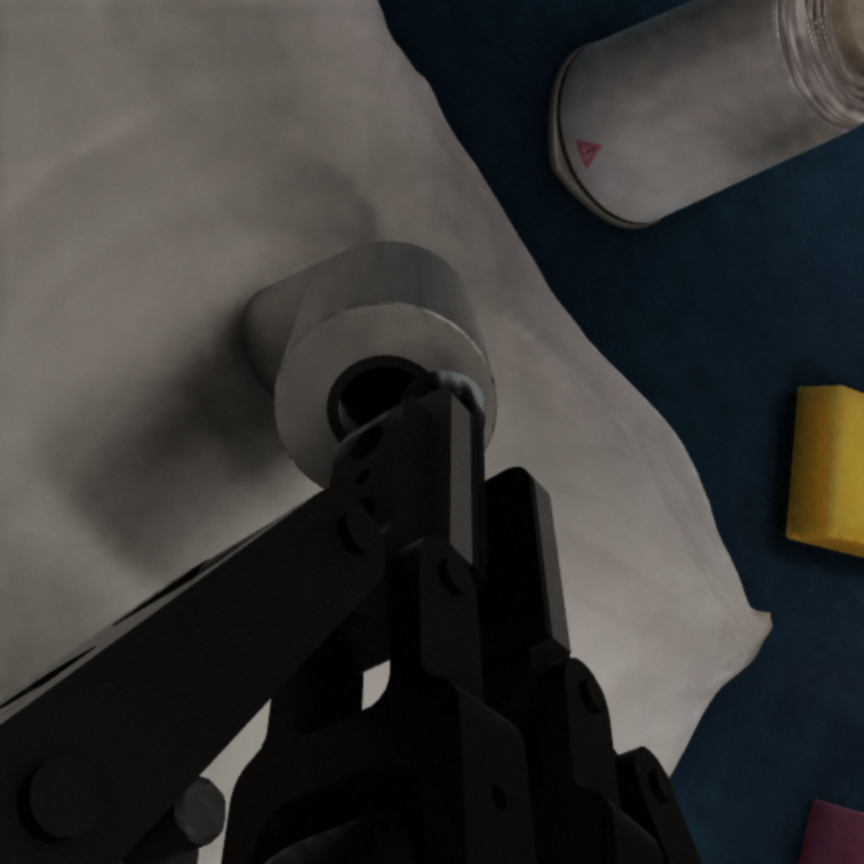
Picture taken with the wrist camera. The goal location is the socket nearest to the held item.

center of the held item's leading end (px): (443, 402)
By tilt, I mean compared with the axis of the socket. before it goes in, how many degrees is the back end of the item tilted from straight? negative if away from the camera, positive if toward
-15°
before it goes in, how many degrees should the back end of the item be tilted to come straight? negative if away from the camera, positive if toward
+15°
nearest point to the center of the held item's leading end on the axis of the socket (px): (385, 428)
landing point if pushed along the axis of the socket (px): (441, 386)
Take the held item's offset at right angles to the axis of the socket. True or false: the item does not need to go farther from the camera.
False
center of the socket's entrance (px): (385, 410)
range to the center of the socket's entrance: 18.6 cm
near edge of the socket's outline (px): (383, 366)
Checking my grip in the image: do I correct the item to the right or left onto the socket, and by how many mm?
Left, 11.4 mm
